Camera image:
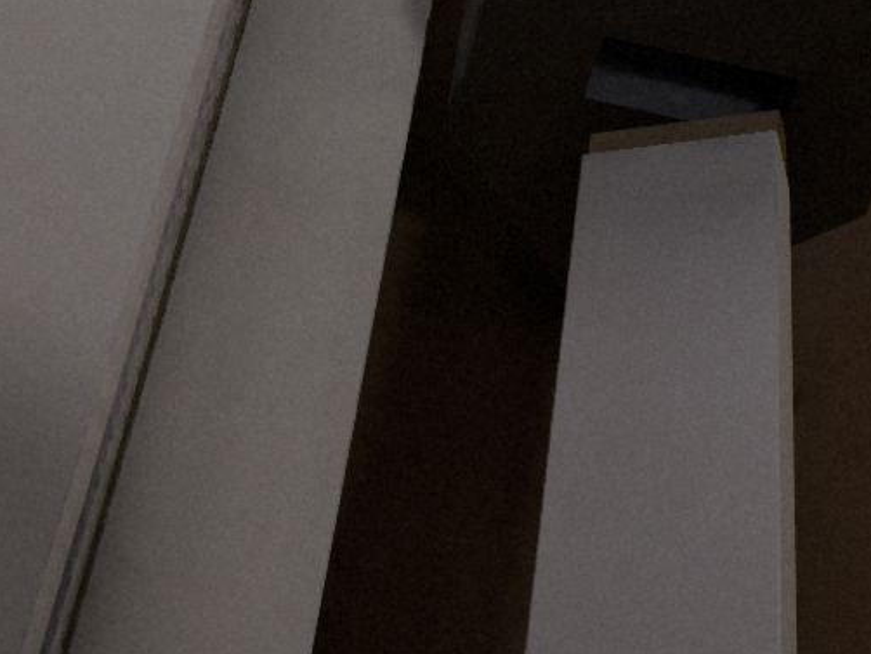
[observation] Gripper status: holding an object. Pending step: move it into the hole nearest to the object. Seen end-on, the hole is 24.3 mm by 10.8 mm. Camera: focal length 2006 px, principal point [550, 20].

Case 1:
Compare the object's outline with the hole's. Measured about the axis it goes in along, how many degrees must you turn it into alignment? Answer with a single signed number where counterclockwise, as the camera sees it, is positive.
-27 degrees
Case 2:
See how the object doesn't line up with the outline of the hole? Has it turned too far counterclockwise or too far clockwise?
counterclockwise
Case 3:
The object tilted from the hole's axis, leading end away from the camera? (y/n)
yes
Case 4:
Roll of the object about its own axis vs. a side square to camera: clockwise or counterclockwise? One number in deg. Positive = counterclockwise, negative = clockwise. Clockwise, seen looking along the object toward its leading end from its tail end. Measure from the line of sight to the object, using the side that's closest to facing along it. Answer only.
13
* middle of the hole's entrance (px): [691, 88]
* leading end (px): [687, 136]
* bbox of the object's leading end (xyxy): [589, 107, 786, 163]
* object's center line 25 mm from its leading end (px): [680, 282]
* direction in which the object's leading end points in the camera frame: [0.09, -0.58, 0.81]
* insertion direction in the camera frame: [0.08, -0.69, 0.72]
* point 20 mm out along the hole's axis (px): [685, 214]
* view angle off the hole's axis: 45 degrees
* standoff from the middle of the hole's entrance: 8 mm
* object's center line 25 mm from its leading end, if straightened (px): [679, 303]
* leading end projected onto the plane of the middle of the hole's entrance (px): [689, 86]
